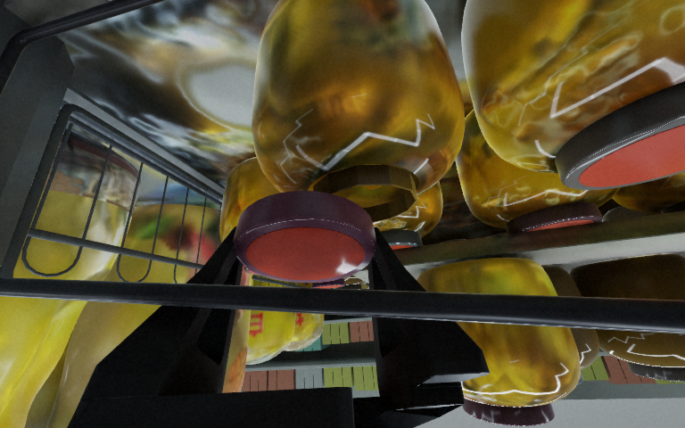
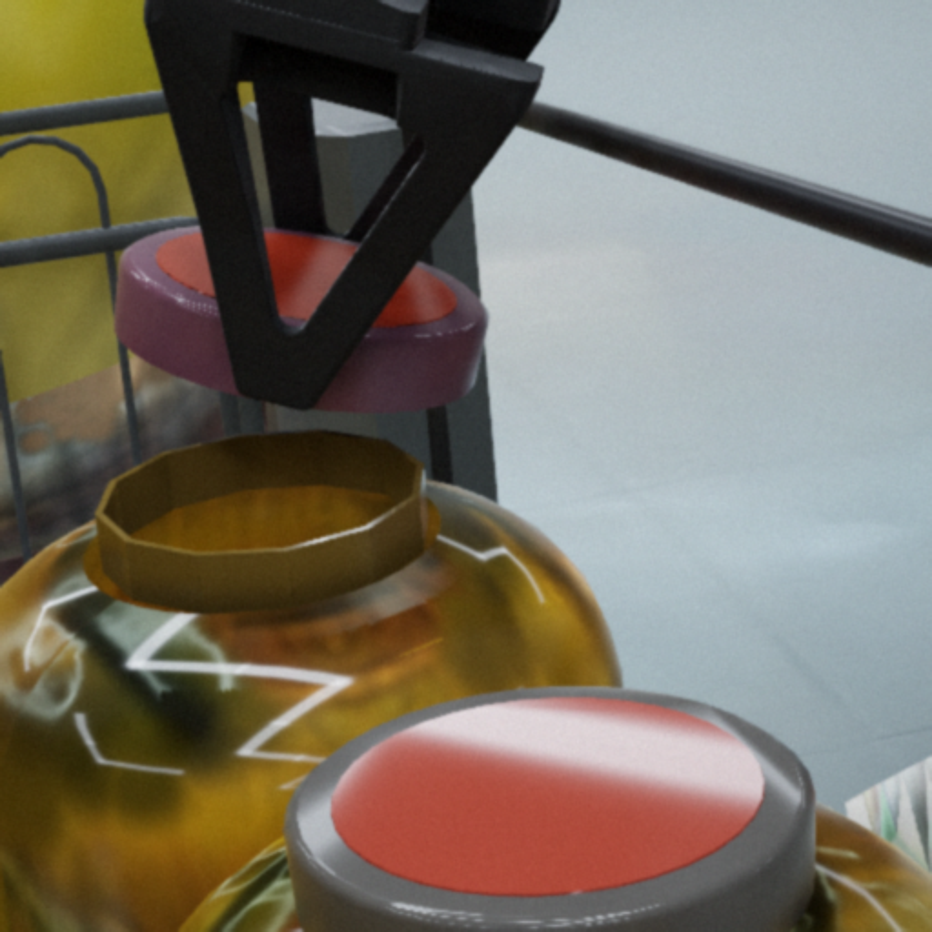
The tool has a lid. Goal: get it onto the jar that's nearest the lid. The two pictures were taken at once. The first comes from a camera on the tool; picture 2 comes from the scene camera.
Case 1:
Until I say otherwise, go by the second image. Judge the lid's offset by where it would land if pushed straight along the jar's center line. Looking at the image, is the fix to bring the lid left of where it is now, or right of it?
The fix is to bring it left.

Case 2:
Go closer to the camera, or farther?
Closer.

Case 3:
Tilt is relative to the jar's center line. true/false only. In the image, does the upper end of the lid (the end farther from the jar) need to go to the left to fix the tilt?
true

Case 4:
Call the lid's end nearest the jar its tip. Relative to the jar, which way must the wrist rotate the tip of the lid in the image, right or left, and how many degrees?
Right, 14 degrees

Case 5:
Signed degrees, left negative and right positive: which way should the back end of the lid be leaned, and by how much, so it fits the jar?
-14°
